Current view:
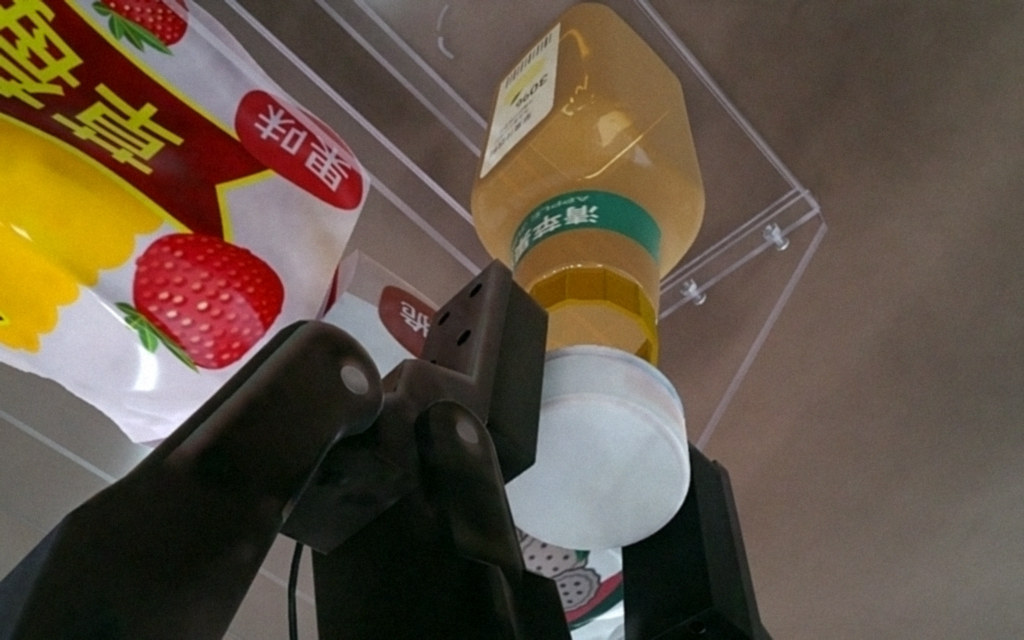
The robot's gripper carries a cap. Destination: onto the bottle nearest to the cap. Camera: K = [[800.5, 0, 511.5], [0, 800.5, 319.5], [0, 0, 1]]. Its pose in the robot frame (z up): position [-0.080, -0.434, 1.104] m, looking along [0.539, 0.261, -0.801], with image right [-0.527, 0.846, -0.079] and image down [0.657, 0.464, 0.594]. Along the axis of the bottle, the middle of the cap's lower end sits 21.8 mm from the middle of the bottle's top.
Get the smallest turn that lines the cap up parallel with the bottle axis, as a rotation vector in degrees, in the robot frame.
[-4, 4, 0]
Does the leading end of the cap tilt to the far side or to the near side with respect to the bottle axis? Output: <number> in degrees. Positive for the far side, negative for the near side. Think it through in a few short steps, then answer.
If it were straight, the cap would be seen about 44° from end-on
It's seen about 38° from end-on
Its tail end leans 44 - 38 = 6° to the near side, so its leading end points to the far side
Answer: 6
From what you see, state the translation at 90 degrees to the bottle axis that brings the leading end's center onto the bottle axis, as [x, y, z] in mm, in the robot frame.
[0.5, -0.2, 0.0]
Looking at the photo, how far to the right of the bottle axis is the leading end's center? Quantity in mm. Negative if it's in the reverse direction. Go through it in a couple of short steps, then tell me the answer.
Leading end at [587, 424], bottle at [585, 357]
Gap along the axis ≈ 21.8 mm
Pushed straight on, it lands at [587, 357]
Its miss has a component of 2.1 px right
Scale that way ≈ 4.44 px/mm
Offset = 2.1 / 4.44 = 0.5 mm
Answer: 0.5
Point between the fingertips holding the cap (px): [586, 391]
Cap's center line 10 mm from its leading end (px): [586, 456]
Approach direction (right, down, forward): [0.08, -0.59, 0.80]
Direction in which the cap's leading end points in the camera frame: [0.09, -0.51, 0.85]
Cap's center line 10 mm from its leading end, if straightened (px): [586, 460]
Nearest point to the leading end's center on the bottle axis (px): [584, 425]
